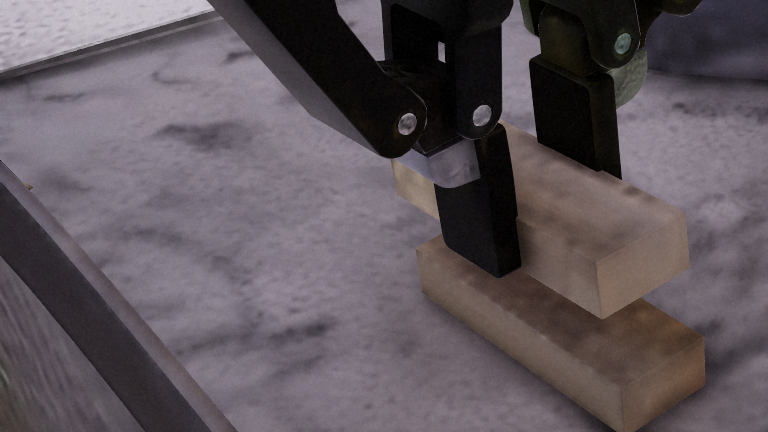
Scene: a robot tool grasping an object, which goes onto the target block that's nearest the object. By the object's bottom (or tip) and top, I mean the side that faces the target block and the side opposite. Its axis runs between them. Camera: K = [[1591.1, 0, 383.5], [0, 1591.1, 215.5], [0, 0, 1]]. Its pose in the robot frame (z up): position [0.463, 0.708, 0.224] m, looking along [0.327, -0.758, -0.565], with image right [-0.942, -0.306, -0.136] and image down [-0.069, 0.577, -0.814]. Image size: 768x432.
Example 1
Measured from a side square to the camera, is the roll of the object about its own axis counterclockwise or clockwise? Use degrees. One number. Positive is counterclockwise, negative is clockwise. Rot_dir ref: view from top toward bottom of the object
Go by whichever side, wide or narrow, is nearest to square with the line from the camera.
35
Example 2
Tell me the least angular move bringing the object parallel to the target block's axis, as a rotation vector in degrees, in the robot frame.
[-2, -3, 0]
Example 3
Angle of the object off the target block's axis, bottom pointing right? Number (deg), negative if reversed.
2
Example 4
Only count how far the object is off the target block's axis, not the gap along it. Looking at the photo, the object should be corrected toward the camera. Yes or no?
No
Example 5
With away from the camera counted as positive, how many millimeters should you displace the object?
2.6 mm
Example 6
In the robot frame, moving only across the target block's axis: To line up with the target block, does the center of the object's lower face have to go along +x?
no
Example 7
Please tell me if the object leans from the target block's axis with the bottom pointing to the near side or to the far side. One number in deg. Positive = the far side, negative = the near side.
-3
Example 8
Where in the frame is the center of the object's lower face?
[534, 229]
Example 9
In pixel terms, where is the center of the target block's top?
[551, 289]
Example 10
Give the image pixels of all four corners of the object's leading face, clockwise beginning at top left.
[396, 195], [478, 153], [691, 268], [602, 321]
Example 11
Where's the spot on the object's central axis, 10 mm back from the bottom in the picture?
[529, 193]
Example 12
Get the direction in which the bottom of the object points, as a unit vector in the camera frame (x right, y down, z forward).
[0.17, 0.83, 0.52]
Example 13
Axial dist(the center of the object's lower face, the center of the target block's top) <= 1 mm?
no
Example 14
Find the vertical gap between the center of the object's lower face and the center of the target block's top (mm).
19.6 mm
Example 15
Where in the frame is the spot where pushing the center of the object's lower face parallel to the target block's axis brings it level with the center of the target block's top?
[541, 296]
